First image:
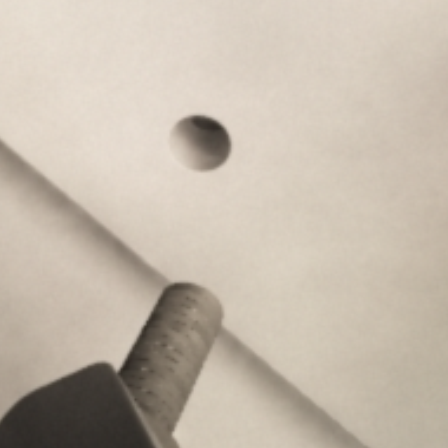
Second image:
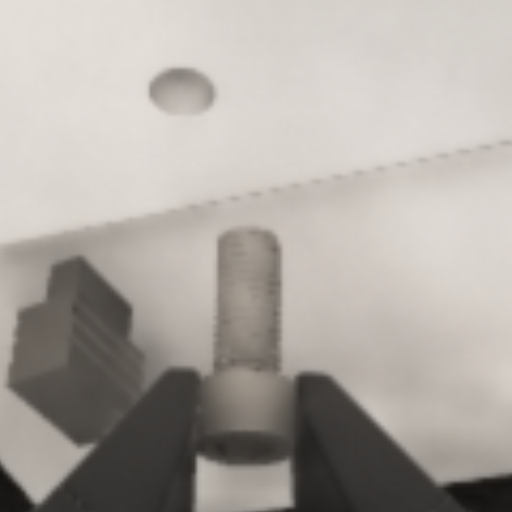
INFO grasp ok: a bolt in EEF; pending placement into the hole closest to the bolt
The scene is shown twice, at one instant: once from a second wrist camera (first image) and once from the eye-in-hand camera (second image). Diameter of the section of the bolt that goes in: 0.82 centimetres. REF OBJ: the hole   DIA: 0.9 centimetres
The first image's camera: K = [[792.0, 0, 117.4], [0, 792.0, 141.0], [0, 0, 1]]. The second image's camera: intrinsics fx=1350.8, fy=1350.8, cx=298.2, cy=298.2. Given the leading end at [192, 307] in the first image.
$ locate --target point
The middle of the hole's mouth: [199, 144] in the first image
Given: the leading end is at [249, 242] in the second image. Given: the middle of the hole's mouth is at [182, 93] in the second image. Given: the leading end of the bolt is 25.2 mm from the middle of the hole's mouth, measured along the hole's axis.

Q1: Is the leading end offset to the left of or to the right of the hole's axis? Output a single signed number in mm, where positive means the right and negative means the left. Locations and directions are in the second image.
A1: +9.9
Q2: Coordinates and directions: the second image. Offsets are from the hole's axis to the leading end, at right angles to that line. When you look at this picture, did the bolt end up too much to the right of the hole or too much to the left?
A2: right
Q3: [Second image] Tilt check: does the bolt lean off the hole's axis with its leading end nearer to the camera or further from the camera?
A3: Nearer
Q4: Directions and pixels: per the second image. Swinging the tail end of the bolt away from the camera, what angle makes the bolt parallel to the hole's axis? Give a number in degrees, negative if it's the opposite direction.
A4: -13
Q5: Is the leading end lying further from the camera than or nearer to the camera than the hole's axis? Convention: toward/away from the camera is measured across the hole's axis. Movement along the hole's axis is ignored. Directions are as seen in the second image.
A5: Further
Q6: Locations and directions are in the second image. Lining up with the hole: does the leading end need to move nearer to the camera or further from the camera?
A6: Nearer
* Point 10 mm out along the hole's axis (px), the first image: [188, 177]
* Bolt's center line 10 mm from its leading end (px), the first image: [162, 366]
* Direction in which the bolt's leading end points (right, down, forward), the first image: [0.41, -0.52, 0.75]
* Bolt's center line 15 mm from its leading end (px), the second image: [247, 348]
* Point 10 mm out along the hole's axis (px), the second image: [178, 144]
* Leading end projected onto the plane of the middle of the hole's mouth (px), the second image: [252, 108]
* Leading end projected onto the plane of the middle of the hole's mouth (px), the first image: [217, 202]
